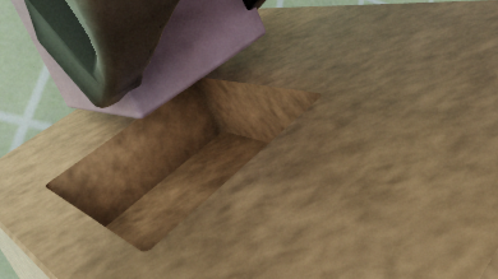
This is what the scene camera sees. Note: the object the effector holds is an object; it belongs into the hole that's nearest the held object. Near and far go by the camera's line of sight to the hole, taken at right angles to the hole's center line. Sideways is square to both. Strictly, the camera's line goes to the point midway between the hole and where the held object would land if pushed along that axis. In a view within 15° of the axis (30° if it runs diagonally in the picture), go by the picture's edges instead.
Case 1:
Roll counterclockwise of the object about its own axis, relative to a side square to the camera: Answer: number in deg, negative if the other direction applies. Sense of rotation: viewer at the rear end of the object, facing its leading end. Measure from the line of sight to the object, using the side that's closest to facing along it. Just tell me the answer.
+25.9
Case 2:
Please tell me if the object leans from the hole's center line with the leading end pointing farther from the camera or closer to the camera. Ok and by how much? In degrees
closer, 3.2°
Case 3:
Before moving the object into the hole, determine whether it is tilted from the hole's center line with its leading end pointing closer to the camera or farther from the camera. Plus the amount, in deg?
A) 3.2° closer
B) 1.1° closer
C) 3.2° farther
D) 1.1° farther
A
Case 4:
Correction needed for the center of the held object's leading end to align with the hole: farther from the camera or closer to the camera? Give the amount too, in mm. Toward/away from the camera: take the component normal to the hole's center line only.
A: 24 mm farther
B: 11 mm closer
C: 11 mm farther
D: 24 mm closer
D
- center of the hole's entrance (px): [178, 141]
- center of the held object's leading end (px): [166, 72]
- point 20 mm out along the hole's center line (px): [130, 44]
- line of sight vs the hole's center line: 65.1°
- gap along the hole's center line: 5 mm
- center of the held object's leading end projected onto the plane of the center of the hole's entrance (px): [175, 91]
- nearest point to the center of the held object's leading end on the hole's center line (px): [167, 118]
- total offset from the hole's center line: 24 mm
